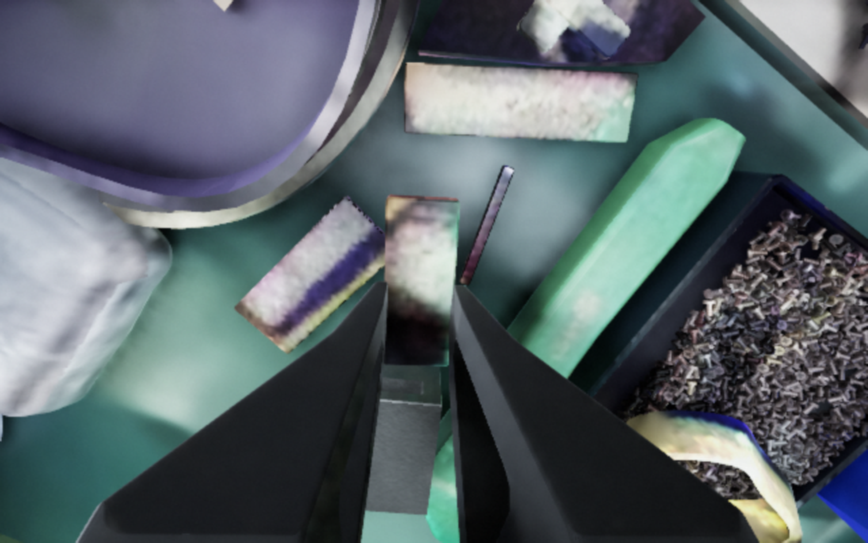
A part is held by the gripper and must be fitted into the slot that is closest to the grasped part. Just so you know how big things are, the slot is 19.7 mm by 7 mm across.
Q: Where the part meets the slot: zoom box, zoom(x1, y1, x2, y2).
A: zoom(250, 110, 600, 460)
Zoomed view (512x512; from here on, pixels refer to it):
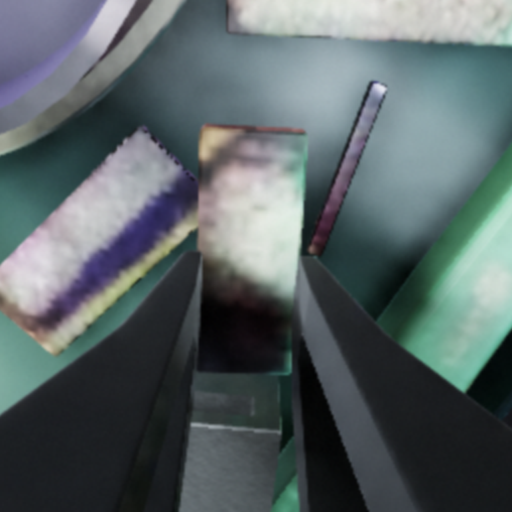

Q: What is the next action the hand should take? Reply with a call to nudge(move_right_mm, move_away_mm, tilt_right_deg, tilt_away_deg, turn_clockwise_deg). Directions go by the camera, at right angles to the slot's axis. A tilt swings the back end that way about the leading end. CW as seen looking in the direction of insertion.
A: nudge(-6.7, 0.5, 3, 0, 1)

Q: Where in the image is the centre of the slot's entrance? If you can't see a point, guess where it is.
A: [206, 401]

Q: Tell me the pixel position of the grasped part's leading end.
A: [243, 367]

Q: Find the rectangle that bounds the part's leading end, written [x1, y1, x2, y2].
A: [195, 358, 291, 376]

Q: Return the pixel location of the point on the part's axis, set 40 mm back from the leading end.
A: [252, 168]

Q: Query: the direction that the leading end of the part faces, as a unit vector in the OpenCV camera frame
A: [-0.05, 0.95, 0.30]

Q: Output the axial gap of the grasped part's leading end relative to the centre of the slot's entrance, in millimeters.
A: 9.0 mm

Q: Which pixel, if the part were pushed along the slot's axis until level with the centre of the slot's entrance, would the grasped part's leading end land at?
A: [239, 406]

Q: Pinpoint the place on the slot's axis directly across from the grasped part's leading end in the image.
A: [209, 362]
